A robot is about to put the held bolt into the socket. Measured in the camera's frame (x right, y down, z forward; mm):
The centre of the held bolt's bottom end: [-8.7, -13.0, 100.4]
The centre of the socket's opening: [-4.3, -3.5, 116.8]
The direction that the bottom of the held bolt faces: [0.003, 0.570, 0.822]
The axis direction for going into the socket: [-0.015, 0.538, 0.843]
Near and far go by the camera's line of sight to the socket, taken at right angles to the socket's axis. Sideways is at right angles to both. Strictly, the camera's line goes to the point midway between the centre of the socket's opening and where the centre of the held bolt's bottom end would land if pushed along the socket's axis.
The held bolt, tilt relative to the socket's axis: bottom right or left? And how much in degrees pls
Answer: Right, 1°
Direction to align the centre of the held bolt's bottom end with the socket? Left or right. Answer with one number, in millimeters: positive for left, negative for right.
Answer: -5
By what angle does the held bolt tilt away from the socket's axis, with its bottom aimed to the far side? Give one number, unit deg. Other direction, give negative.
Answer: -2
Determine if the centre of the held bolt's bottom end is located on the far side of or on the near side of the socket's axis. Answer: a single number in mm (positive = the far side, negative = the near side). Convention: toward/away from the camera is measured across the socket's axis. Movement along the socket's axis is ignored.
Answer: 0
